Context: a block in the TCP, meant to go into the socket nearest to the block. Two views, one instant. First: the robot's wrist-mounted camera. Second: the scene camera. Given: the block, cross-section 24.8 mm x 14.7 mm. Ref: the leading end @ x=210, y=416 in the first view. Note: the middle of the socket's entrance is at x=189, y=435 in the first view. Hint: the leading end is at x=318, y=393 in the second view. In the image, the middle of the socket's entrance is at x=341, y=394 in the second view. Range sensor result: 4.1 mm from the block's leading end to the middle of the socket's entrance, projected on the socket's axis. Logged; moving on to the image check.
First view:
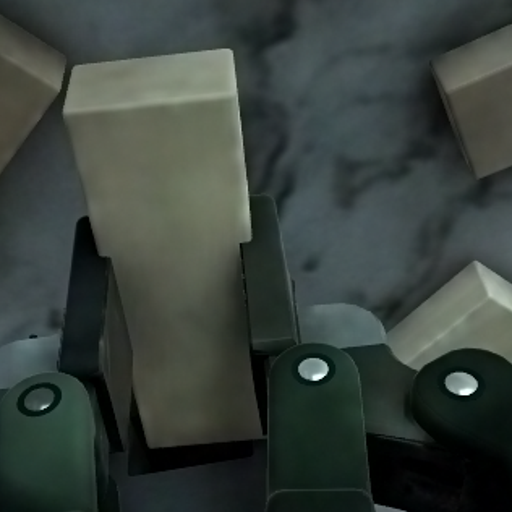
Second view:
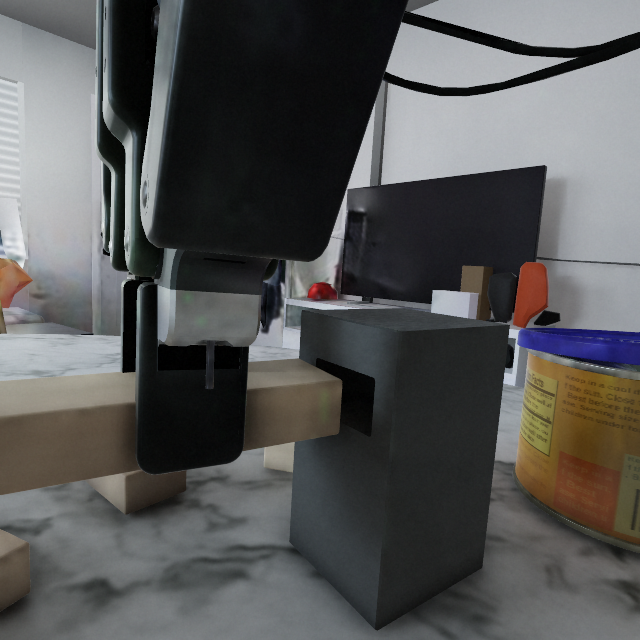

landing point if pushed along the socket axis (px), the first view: x=214, y=429
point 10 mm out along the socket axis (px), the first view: x=177, y=404
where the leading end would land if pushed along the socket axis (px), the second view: x=330, y=391
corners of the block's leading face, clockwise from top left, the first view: x=150, y=394, x=269, y=383, x=274, y=439, x=147, y=451
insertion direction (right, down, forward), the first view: [0.21, 0.74, 0.64]
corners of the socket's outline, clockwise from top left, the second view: x=316, y=357, x=375, y=378, x=371, y=437, x=313, y=407
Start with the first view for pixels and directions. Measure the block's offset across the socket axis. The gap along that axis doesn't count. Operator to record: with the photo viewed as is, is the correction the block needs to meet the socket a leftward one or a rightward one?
Leftward
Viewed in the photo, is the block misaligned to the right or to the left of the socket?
Right
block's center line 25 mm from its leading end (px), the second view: x=232, y=403
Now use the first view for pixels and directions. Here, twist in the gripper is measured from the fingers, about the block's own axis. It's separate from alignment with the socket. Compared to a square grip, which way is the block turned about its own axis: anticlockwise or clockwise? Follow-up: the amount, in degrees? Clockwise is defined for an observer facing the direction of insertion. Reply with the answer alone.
clockwise, 1°
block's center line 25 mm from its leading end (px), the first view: x=194, y=327
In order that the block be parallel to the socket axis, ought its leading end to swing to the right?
yes
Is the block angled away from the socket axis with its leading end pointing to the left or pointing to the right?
left
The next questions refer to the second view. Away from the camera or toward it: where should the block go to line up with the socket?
Toward it
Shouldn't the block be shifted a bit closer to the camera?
Yes
